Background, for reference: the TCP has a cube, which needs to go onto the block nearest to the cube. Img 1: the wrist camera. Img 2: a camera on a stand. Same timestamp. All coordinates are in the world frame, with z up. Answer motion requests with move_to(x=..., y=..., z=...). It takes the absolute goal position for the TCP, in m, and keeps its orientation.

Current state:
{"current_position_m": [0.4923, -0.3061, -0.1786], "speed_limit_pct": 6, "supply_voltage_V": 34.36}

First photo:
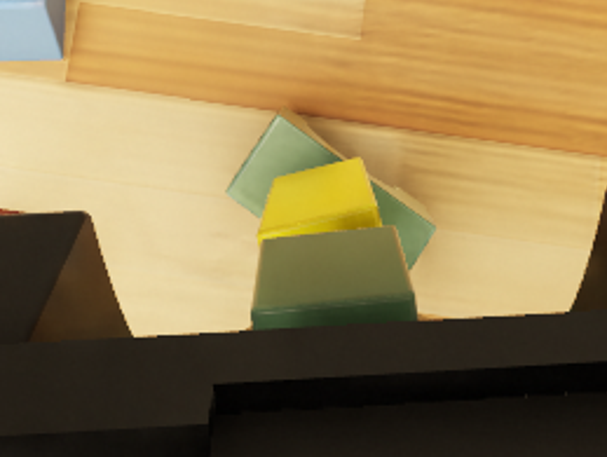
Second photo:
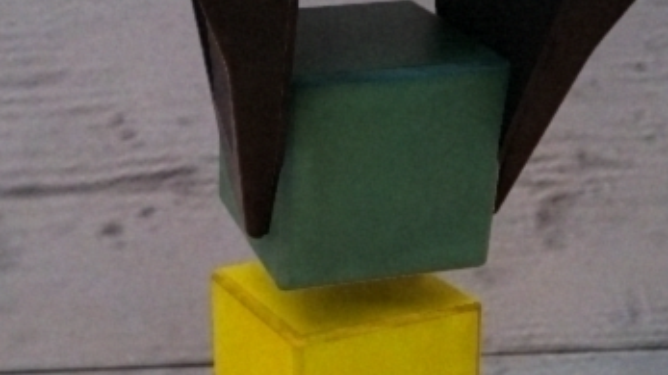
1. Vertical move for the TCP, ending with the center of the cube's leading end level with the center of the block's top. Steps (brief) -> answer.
Now at [0.4923, -0.3061, -0.1786]
Move by [0.0000, 0.0000, -0.0077]
x: 0.4923 + 0.0000 = 0.4923
y: -0.3061 + 0.0000 = -0.3061
z: -0.1786 - 0.0077 = -0.1863
Answer: move_to(x=0.4923, y=-0.3061, z=-0.1863)
